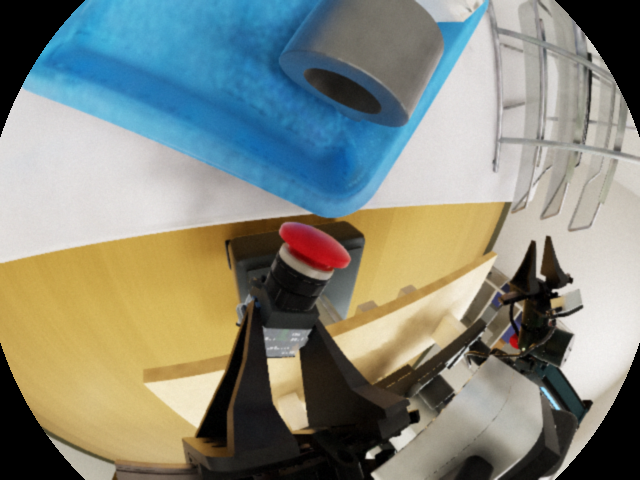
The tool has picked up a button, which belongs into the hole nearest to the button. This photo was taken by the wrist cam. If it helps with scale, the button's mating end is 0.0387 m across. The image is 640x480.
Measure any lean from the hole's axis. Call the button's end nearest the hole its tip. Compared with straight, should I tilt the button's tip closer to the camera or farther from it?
Closer to the camera.

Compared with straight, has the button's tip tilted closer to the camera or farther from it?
Farther from the camera.

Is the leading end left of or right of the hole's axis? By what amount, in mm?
right, 23.4 mm

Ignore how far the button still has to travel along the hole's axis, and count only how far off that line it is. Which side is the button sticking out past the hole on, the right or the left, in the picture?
right

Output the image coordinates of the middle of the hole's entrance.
[342, 92]

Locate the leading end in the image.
[321, 233]

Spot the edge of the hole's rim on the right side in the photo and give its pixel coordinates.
[380, 112]

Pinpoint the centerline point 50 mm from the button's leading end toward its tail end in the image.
[280, 310]

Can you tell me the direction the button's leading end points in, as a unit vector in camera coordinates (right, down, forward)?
[0.46, -0.86, -0.21]

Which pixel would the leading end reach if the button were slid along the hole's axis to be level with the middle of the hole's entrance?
[385, 113]
